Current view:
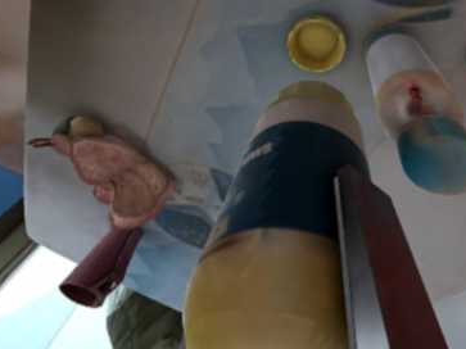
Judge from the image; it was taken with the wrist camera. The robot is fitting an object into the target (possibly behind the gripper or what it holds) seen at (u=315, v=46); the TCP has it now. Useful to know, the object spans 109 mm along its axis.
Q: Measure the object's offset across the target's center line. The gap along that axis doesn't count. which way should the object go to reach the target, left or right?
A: left

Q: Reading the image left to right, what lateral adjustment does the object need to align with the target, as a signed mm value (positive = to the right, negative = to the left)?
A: -6 mm

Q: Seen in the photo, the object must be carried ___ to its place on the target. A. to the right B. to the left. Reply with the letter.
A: B

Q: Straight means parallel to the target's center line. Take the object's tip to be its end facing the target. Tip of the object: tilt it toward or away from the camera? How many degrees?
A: Toward, 3°

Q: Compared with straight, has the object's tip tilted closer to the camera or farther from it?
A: Farther from the camera.
